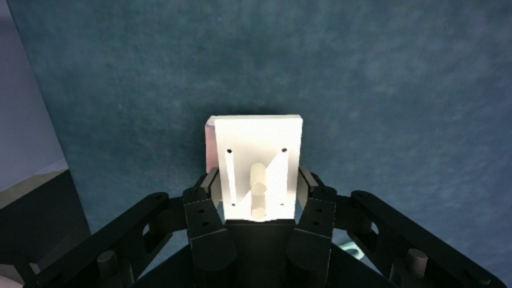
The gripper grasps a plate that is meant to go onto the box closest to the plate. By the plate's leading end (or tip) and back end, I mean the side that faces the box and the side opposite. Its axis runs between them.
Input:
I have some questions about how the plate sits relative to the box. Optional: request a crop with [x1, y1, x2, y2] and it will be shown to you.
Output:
[190, 40, 400, 250]
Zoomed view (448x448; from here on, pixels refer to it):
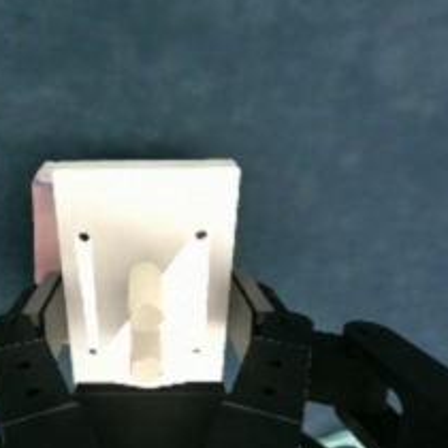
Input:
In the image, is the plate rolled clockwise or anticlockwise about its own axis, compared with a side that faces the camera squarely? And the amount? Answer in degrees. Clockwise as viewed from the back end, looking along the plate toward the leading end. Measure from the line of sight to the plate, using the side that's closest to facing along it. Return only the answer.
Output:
0°
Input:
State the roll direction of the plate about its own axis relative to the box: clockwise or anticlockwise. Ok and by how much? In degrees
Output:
6° anticlockwise
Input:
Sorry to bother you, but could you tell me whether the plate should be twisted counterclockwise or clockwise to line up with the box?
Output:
Clockwise
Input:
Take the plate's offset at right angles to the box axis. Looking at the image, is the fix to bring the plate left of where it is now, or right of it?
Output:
The fix is to bring it left.
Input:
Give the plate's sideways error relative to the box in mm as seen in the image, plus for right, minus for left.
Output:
+17.4 mm
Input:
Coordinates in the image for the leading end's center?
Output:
x=146, y=285
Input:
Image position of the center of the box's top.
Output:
x=102, y=276
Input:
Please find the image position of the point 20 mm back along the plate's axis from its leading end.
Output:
x=147, y=317
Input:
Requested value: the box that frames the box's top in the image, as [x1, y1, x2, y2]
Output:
[31, 180, 181, 354]
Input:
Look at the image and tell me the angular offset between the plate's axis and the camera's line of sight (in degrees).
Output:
33
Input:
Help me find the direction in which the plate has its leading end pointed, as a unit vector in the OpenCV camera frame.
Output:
[0.00, -0.41, 0.91]
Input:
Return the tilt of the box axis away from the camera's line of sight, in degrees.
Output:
33
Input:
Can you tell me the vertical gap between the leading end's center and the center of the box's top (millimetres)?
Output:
2.3
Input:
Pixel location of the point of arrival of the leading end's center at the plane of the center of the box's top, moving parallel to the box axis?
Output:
x=146, y=282
